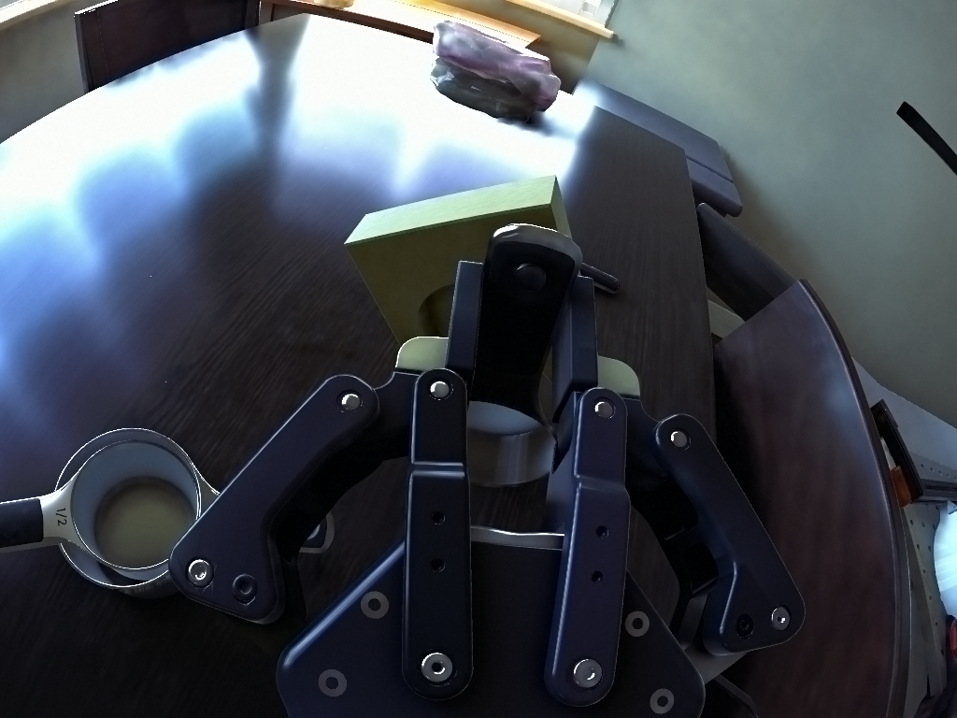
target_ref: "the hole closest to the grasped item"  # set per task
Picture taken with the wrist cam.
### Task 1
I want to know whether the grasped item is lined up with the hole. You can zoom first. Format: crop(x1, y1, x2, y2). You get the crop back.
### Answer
crop(370, 190, 730, 550)
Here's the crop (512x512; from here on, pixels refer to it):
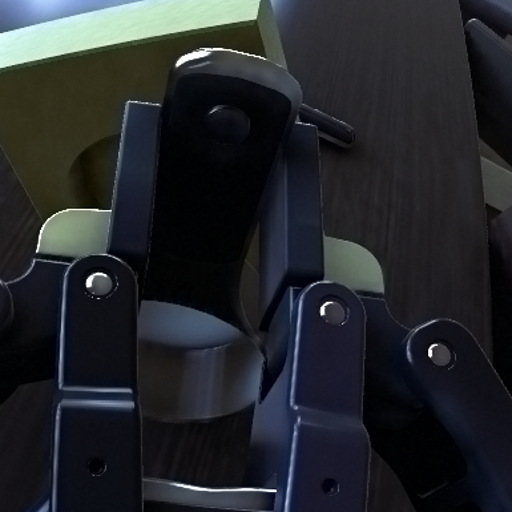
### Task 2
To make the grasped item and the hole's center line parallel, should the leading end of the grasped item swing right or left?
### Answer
right
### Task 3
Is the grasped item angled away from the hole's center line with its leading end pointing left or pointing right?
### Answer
left
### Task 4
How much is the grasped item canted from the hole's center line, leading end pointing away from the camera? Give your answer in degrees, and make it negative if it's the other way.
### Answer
-0.2
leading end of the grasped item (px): [174, 292]
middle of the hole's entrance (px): [156, 206]
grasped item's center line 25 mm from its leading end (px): [160, 361]
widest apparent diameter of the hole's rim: 188 px
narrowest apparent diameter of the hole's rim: 133 px
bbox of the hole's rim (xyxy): [66, 131, 250, 269]
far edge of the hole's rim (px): [142, 265]
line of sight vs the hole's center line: 45.4 degrees
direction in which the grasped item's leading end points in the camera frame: [0.17, -0.73, 0.67]
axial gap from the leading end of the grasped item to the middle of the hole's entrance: 34 mm
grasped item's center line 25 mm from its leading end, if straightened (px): [157, 359]
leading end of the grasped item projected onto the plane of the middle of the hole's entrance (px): [193, 215]
